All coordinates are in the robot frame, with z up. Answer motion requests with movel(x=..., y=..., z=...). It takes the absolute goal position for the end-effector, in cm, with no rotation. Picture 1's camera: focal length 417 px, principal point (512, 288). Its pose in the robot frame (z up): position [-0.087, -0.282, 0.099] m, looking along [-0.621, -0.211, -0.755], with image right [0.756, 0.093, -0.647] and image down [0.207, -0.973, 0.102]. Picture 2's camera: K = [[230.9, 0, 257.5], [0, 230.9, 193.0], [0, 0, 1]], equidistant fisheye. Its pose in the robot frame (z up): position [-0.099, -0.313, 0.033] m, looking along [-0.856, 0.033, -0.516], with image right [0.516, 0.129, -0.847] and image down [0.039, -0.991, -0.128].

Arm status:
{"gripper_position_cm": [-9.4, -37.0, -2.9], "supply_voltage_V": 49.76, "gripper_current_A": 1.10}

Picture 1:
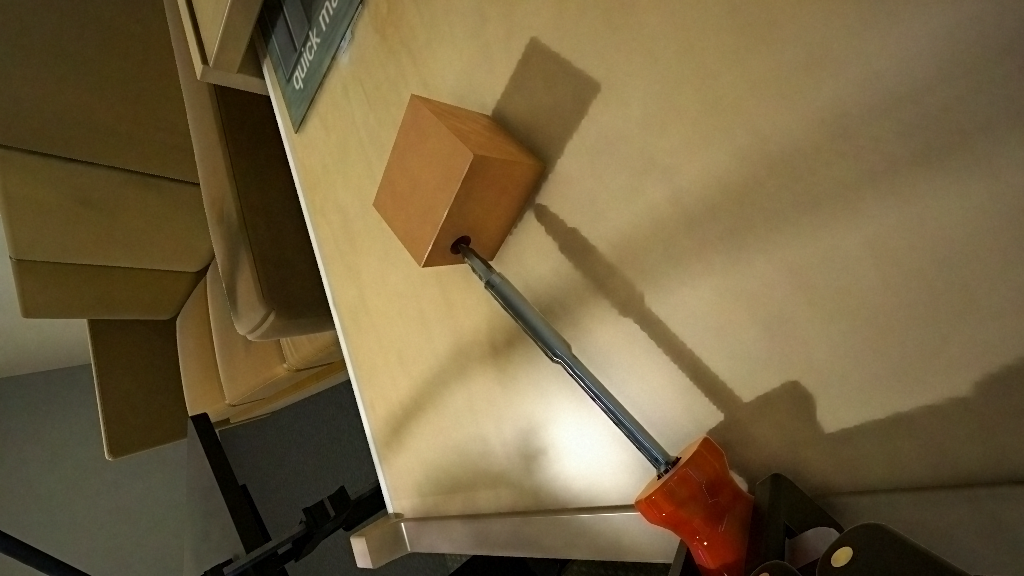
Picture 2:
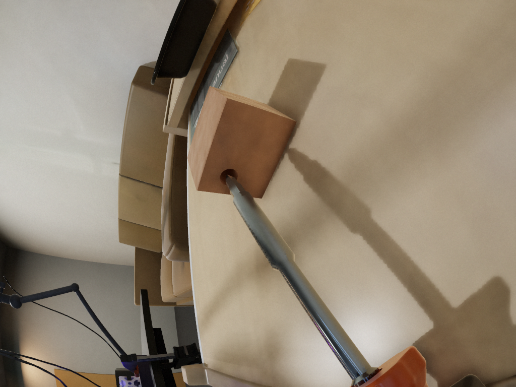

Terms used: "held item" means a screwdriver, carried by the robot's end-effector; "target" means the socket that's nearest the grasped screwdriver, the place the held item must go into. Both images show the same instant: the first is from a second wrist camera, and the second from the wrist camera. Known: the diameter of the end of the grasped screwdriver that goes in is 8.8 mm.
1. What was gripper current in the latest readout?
1.10 A

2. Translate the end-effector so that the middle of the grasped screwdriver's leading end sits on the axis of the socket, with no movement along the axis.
movel(x=-9.4, y=-37.1, z=-3.1)
